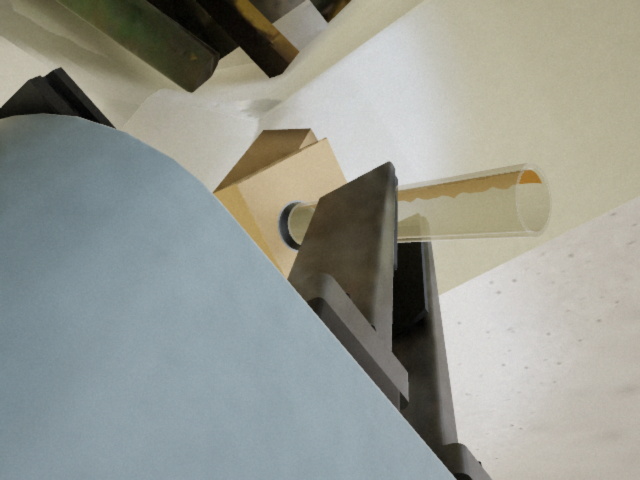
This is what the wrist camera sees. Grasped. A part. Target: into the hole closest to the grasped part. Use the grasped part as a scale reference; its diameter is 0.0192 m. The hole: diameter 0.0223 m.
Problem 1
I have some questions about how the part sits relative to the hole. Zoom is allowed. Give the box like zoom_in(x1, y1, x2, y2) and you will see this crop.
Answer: zoom_in(230, 130, 440, 340)
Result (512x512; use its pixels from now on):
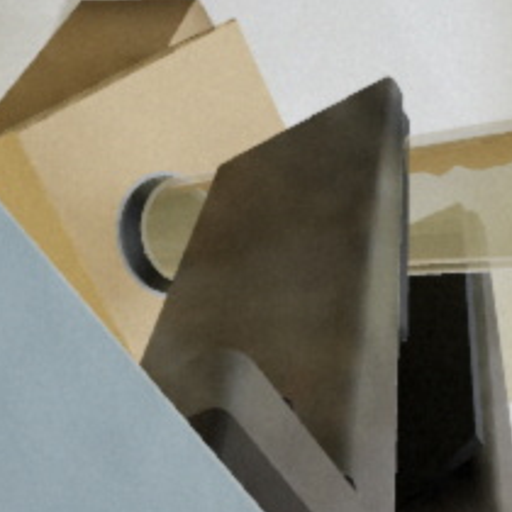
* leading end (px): [185, 229]
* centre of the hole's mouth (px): [170, 234]
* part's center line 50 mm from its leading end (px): [392, 207]
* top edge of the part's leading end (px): [175, 176]
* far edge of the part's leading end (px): [226, 221]
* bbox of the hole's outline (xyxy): [120, 175, 218, 294]
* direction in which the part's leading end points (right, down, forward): [-0.61, 0.04, 0.79]
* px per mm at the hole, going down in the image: 5.4
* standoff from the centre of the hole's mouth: 9.4 mm
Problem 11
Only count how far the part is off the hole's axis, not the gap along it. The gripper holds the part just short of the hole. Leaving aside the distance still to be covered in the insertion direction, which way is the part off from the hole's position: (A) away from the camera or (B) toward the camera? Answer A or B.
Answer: B
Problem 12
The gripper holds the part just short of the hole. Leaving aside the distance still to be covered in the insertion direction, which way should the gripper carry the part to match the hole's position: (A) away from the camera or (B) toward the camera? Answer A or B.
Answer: A
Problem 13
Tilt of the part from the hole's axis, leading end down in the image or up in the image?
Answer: up
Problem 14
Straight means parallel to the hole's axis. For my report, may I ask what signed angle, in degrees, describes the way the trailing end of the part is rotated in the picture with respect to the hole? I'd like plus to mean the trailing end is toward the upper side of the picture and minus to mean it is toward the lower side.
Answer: -4°
